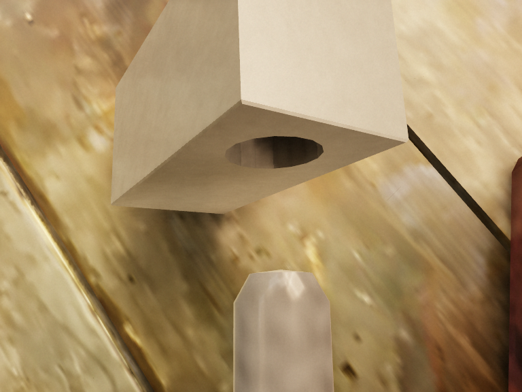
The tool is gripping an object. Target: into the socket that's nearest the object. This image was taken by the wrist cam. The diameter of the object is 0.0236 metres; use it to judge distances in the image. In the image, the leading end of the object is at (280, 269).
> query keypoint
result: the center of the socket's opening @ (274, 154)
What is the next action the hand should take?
Move the object 6 mm toward the camera. Then guide it straight in.
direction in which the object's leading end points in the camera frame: [-0.01, -0.97, 0.22]
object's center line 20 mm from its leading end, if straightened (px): (284, 353)
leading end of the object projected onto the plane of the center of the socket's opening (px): (275, 161)
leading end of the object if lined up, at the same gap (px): (279, 268)
